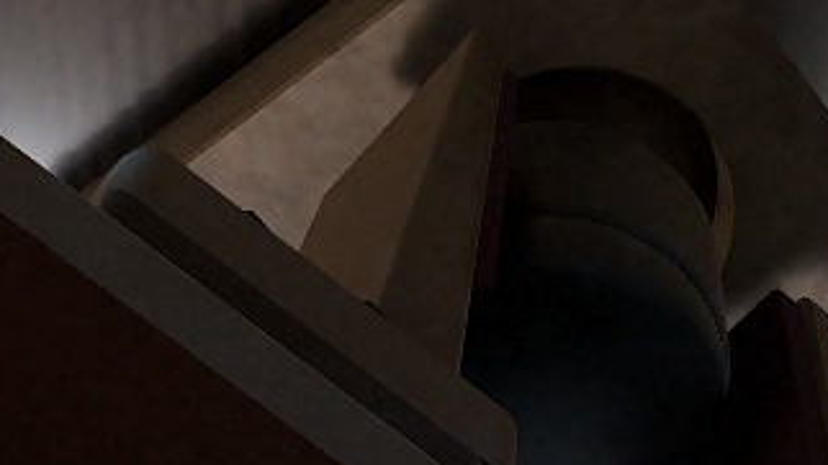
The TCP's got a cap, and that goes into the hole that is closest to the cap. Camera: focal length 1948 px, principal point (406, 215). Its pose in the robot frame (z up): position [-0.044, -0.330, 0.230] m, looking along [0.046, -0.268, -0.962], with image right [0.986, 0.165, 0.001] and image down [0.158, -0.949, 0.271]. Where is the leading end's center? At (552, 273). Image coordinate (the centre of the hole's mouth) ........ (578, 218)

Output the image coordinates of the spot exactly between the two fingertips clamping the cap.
(577, 262)
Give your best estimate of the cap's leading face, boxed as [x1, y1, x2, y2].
[389, 122, 718, 414]
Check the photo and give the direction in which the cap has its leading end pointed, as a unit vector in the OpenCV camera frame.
[0.09, -0.42, 0.90]
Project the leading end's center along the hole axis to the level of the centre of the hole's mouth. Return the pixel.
(539, 218)
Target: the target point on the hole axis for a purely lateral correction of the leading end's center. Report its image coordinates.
(596, 274)
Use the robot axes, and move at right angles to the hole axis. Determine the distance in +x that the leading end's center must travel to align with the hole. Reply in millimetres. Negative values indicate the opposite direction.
4
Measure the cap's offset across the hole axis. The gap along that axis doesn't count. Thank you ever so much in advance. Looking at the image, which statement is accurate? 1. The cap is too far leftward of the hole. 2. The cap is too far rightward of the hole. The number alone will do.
1
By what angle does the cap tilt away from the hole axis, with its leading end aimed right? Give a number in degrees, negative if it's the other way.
7.8
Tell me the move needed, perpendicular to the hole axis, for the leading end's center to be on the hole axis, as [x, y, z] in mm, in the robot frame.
[4.1, 0.7, 0.0]
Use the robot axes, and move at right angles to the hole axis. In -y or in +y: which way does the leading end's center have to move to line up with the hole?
+y
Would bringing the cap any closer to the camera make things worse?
Yes
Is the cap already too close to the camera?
Yes
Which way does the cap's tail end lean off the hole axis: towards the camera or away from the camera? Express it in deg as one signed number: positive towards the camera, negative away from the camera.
-7.5
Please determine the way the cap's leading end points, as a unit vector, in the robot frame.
[0.07, 0.18, -0.98]
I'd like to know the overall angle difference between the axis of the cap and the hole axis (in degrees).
10.8
